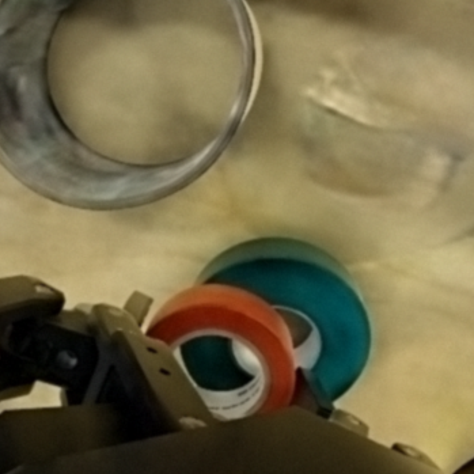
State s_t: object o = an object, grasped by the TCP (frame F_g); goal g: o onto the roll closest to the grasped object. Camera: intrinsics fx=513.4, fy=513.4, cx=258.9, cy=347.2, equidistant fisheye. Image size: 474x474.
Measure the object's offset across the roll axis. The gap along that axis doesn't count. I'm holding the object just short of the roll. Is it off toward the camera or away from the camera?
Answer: It's off toward the camera.
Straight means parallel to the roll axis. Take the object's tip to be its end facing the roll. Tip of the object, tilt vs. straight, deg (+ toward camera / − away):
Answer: -6°
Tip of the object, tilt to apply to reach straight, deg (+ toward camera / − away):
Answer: 6°
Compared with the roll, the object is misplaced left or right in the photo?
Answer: Left
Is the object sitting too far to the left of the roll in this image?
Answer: Yes
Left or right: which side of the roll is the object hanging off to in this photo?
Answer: left
